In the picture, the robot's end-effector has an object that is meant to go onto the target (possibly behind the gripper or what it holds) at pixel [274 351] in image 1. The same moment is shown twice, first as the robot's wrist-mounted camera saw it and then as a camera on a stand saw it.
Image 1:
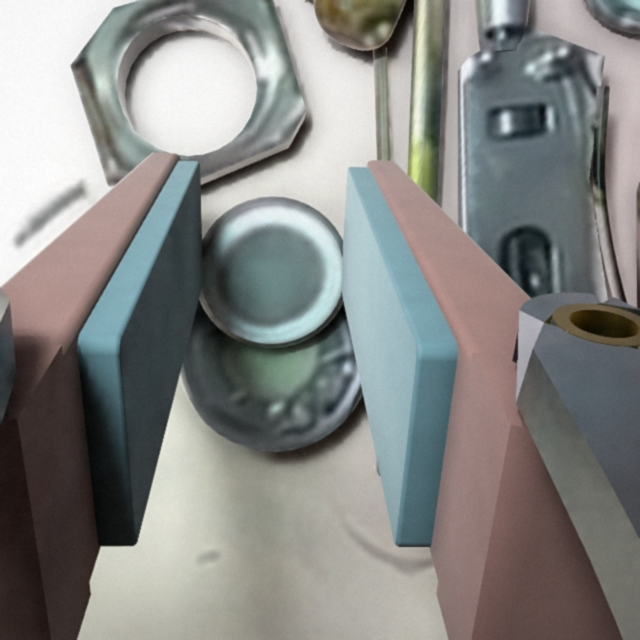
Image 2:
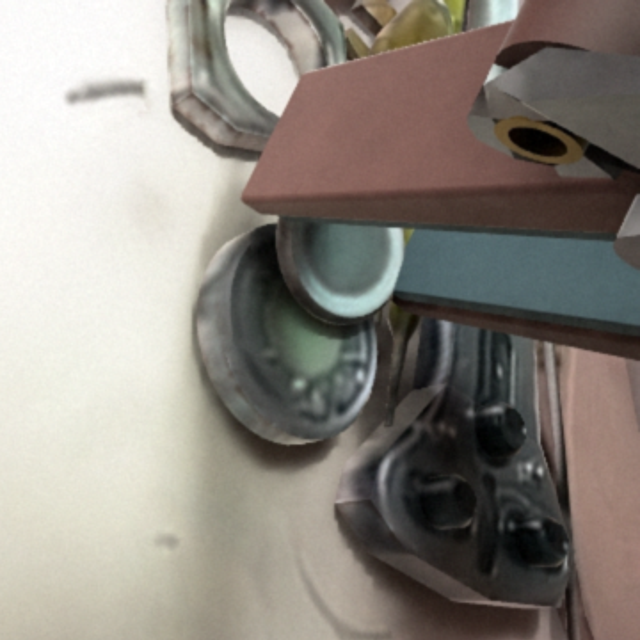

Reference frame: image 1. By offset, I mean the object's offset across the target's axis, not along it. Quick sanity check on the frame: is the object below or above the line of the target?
Above
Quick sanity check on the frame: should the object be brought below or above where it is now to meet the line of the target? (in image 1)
Below
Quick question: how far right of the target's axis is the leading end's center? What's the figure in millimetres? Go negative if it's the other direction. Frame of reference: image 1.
-0.3
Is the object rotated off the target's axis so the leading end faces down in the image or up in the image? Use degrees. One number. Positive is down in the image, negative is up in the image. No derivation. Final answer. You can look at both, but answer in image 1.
-13.0
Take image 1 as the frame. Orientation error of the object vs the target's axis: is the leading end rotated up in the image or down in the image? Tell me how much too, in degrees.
up, 13.0°
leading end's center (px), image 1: (272, 272)
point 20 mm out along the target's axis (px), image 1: (274, 359)
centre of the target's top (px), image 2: (306, 326)
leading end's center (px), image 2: (335, 245)
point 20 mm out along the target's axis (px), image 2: (419, 289)
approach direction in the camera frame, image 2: [-0.54, 0.22, 0.81]
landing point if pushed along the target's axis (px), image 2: (317, 252)
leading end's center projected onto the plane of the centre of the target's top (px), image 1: (272, 273)
